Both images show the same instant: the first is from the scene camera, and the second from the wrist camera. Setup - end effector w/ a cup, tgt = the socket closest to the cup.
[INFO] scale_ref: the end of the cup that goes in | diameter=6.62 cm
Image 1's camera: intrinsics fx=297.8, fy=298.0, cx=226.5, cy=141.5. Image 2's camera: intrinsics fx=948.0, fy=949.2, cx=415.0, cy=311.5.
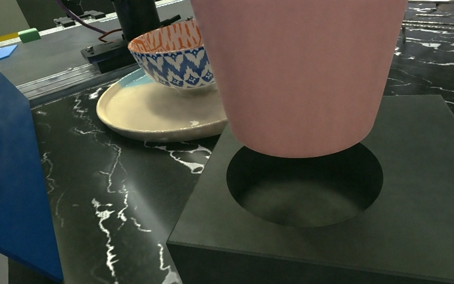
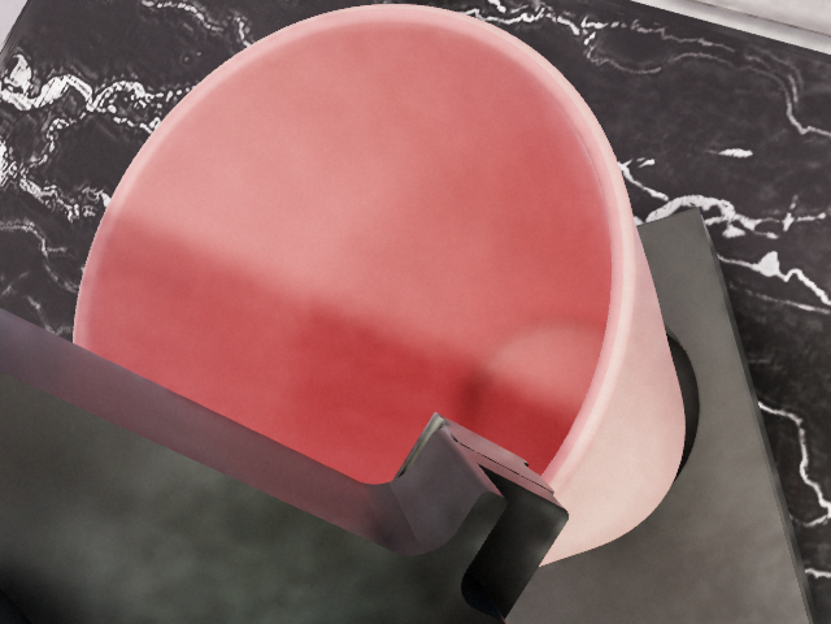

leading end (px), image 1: (298, 117)
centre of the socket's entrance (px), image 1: (299, 167)
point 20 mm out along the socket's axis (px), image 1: (298, 130)
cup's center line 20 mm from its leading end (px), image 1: (296, 74)
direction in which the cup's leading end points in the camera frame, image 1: [0.16, 0.82, 0.54]
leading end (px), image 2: (565, 428)
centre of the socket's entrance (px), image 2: (575, 406)
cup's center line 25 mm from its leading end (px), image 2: (537, 412)
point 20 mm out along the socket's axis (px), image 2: (555, 393)
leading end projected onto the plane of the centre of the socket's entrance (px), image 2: (585, 439)
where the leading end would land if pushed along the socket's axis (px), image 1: (299, 154)
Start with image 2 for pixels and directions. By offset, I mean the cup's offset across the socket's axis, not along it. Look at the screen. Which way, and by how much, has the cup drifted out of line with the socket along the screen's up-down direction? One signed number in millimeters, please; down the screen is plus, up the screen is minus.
+9.5 mm
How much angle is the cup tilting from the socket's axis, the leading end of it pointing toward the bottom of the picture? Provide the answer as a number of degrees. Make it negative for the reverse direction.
0
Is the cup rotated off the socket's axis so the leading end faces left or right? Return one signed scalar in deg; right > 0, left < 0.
0
